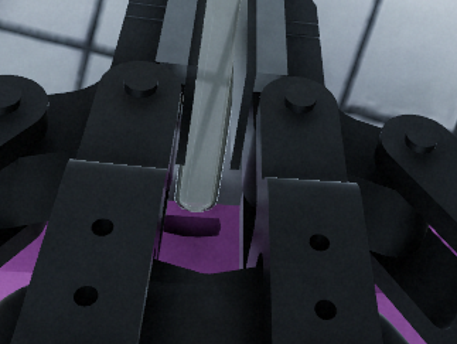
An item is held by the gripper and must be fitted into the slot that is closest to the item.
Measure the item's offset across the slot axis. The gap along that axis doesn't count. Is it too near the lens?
No
